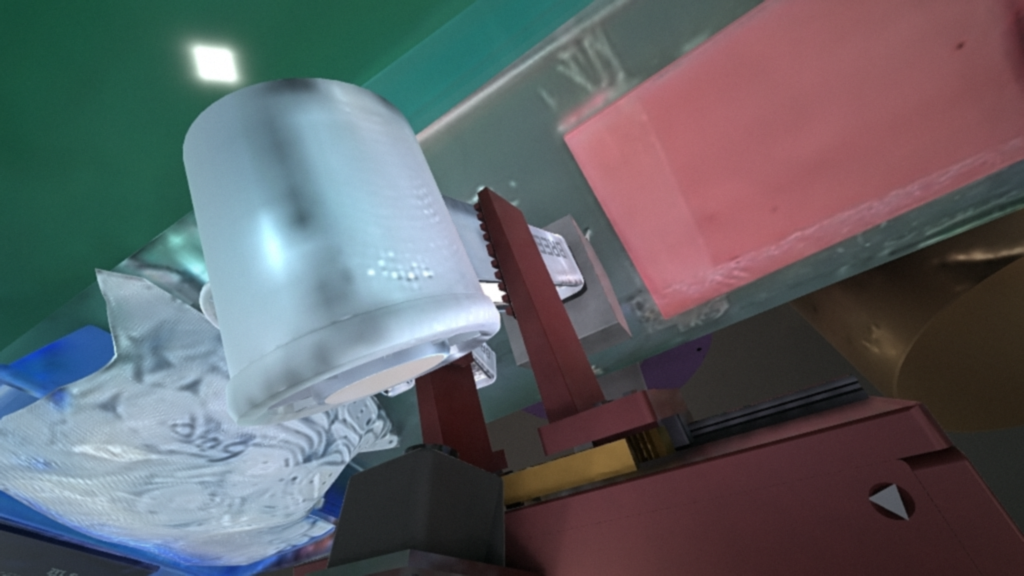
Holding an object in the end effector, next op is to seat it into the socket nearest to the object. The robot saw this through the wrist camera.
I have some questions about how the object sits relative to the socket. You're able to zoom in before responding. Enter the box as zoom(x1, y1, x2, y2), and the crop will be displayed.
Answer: zoom(320, 10, 690, 380)
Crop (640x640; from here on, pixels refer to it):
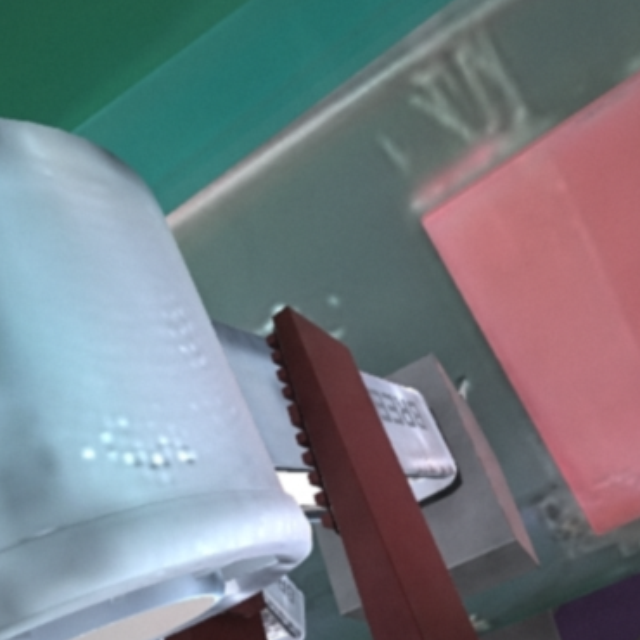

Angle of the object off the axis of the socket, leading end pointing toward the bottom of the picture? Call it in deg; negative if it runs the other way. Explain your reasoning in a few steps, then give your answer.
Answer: Leading end at x=397, y=453
50 mm back along its center line: x=314, y=442
If it were straight, that would be at x=324, y=383
The difference has a component of 53.4 px toward the bottom of the picture
At about 3.82 px/mm, that's 53.4 / 3.82 = 14.0 mm
Its back end leans asin(14.0 / 50) = 16° that way, so its leading end points toward the top of the picture
So: -16

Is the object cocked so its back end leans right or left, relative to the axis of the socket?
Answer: Left

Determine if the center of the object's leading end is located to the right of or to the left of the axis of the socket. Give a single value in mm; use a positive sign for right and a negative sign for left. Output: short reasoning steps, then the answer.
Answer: Leading end at x=397, y=453, socket at x=403, y=463
Gap along the axis ≈ 11.4 mm
Pushed straight in, it lands at x=409, y=465
Its miss has a component of 6.3 px right
Scale that way ≈ 3.01 px/mm
Offset = 6.3 / 3.01 = 2.1 mm
So: 2.1

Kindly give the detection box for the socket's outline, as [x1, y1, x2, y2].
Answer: [346, 399, 466, 529]

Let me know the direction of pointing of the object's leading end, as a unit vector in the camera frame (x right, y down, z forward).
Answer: [0.48, 0.01, 0.88]

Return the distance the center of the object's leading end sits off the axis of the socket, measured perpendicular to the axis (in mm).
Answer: 2.3
